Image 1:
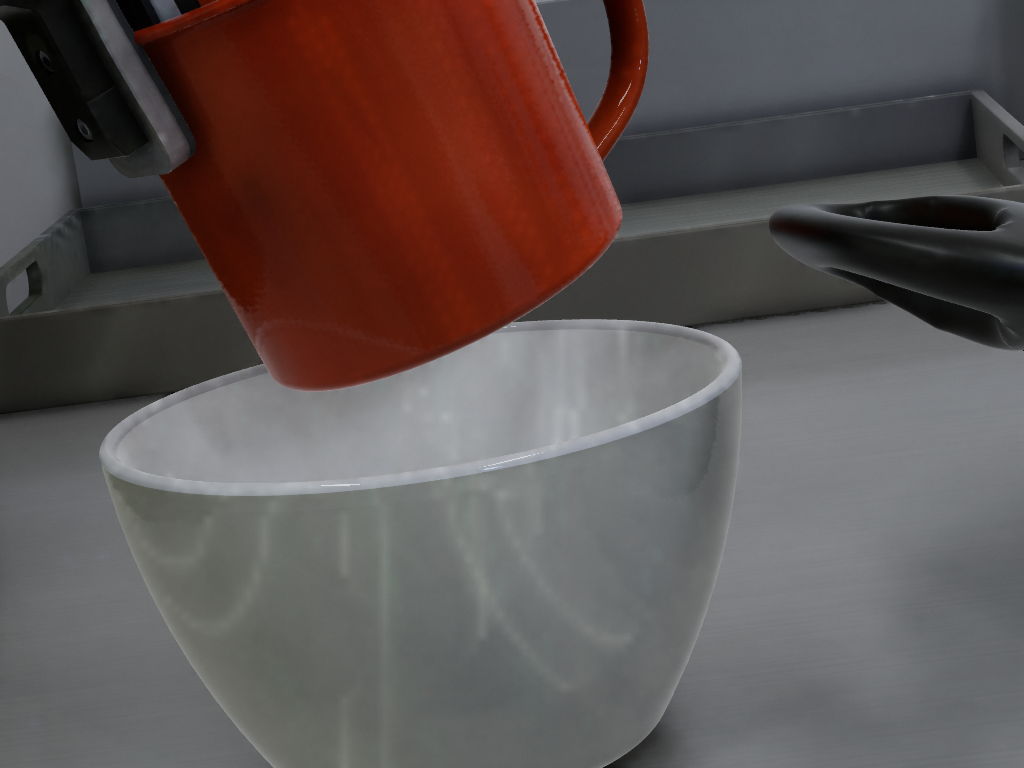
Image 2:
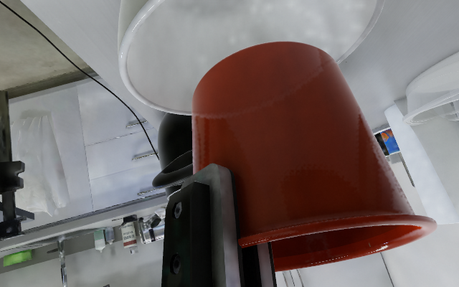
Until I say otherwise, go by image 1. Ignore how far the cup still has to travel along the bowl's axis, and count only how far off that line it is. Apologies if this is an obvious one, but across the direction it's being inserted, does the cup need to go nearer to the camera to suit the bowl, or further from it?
nearer
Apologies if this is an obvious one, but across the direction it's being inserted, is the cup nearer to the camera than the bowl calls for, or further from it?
further
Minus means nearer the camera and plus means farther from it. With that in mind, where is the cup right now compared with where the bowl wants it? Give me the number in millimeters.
+1.1 mm
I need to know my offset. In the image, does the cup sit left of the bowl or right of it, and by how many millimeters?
Right of it, 9.1 mm
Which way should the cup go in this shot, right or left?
It should go left.
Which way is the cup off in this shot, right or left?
It's off to the right.
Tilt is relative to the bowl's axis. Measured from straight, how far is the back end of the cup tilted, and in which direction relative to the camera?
5°, toward the camera
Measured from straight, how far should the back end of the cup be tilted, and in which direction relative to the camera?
5°, away from the camera
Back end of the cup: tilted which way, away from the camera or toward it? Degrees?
Toward the camera, 5°
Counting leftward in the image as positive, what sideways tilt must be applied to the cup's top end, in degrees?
-17°
